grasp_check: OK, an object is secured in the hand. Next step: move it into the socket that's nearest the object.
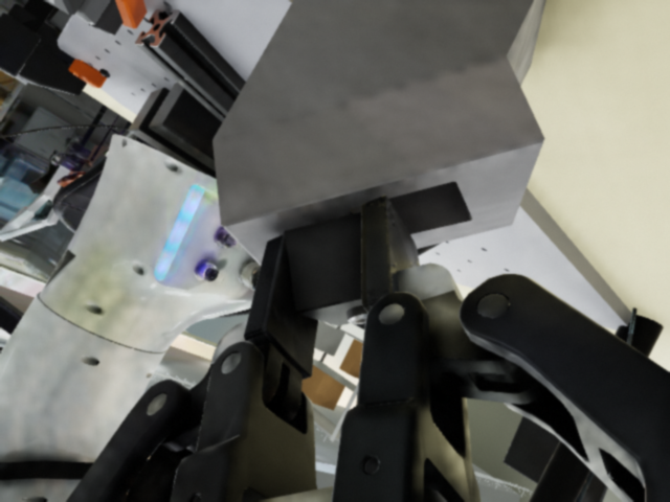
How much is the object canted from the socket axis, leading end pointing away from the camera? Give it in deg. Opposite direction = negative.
0
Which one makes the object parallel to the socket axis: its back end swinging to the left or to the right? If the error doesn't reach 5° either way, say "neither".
neither
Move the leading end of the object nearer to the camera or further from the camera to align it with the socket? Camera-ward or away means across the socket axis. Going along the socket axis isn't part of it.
Further
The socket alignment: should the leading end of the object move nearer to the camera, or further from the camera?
Further
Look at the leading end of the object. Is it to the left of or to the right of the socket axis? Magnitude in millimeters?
22 mm left
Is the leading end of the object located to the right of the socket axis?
No
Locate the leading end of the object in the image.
[344, 233]
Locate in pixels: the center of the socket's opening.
[415, 215]
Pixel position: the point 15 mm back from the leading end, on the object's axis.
[354, 279]
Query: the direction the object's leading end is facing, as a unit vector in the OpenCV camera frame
[-0.18, -0.90, 0.40]
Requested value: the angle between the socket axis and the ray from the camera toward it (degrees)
64
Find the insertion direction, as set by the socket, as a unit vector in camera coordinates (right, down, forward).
[-0.19, -0.89, 0.41]
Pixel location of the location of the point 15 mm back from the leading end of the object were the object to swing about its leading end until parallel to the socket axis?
[354, 279]
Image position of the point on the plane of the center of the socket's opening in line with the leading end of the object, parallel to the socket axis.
[342, 226]
